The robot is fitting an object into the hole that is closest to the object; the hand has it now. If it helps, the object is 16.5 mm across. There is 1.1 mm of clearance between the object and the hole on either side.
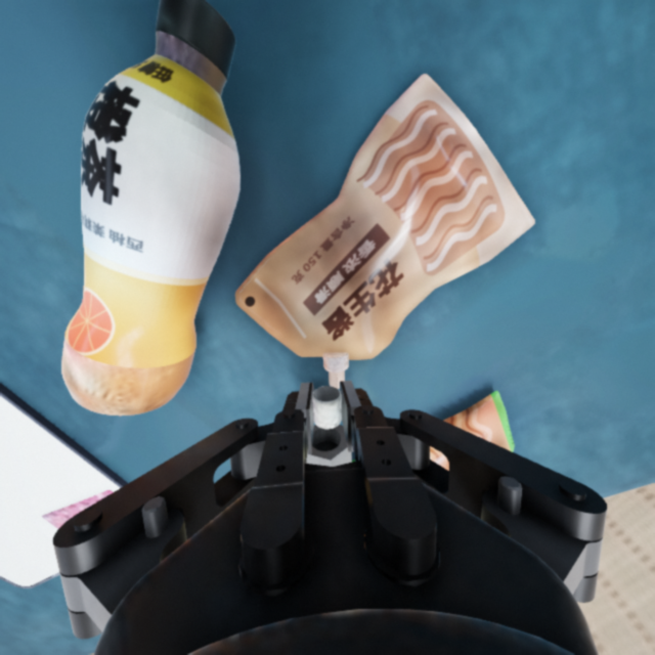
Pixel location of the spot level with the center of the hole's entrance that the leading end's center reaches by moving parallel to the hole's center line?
(328, 440)

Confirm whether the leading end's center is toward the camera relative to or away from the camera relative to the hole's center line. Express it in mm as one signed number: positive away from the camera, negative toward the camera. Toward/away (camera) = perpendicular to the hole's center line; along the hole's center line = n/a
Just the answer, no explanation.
-1.3

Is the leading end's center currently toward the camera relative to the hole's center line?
Yes

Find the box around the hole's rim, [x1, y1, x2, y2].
[310, 427, 340, 451]

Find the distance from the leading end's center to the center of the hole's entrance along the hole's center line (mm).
15.3 mm

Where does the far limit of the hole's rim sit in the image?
(325, 427)

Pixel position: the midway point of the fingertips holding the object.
(327, 402)

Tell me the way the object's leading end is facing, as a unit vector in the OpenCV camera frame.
[0.03, 0.92, 0.40]

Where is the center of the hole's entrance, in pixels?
(325, 438)

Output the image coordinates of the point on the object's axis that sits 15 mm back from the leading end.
(326, 399)

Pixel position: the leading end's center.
(327, 420)

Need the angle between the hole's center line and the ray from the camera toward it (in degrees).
45.0°

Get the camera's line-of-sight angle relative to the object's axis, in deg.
46.9°
